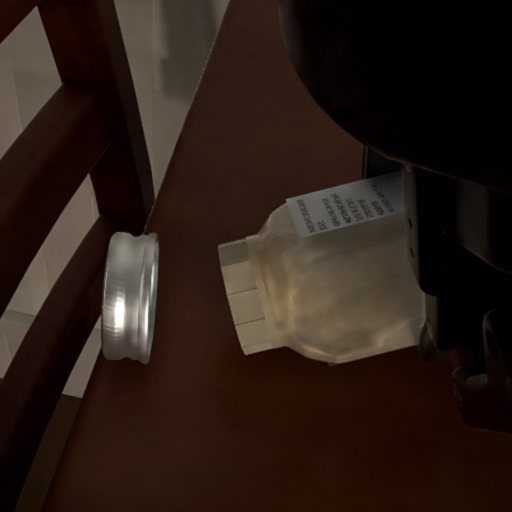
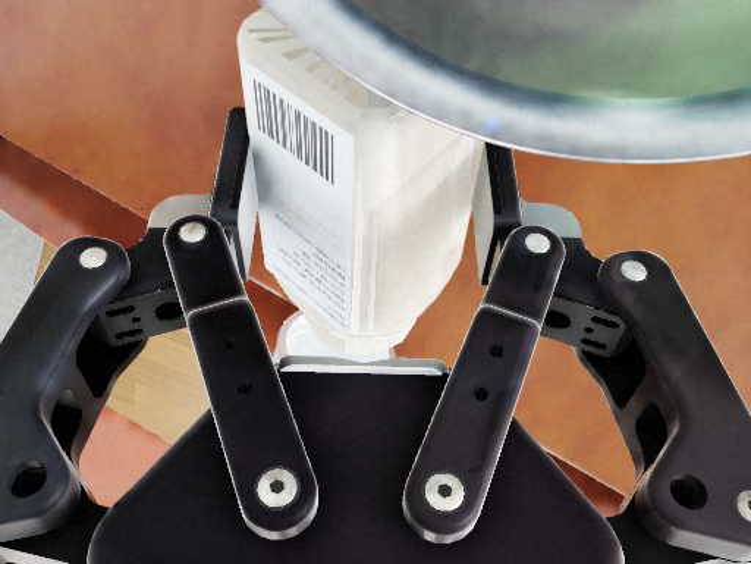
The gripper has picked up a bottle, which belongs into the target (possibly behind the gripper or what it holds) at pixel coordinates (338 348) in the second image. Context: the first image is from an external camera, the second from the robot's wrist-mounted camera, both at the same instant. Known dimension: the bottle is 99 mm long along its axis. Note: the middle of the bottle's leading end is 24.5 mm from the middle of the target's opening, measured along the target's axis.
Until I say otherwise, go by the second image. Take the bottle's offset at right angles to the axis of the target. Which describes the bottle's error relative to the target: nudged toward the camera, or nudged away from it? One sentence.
It's nudged toward the camera.
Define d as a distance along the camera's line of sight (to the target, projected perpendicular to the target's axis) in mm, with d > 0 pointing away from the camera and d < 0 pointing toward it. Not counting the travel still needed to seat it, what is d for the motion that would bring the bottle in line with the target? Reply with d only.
4
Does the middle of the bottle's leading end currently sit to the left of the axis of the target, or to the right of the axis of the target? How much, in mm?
1 mm right
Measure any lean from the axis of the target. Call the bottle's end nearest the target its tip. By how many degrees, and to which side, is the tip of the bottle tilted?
11° to the right
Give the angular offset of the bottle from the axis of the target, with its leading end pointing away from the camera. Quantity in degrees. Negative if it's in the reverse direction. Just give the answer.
15
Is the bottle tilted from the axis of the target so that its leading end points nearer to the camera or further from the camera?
further
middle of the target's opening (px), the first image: (152, 298)
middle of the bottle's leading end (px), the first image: (231, 299)
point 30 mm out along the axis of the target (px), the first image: (248, 304)
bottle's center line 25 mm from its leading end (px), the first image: (309, 279)
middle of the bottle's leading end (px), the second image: (360, 306)
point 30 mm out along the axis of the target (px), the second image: (364, 284)
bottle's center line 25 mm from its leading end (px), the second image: (362, 255)
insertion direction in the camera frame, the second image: [-0.29, 0.71, 0.64]
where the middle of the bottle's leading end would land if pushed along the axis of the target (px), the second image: (339, 358)
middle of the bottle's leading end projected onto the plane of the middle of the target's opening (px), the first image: (152, 294)
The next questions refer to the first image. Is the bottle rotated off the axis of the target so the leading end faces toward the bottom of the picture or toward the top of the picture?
down
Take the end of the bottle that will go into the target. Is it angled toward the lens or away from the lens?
Away from the lens
